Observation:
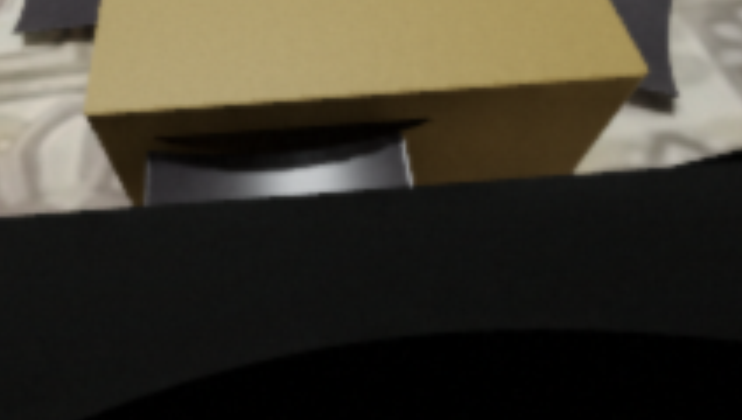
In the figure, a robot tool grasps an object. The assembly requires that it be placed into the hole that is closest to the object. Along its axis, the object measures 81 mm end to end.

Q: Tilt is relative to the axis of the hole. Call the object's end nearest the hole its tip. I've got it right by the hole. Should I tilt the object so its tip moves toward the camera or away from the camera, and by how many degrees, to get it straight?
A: Tip away from the camera, 8°
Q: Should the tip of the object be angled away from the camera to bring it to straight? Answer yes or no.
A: yes
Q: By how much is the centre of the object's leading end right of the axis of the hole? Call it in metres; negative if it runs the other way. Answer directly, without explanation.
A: -0.004
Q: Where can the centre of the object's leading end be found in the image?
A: (274, 147)
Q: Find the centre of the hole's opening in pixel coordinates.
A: (292, 141)
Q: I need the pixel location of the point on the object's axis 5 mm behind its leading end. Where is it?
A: (276, 171)
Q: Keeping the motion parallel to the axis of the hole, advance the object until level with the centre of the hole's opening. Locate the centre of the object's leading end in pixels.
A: (273, 142)
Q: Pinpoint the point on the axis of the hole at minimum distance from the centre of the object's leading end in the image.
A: (293, 145)
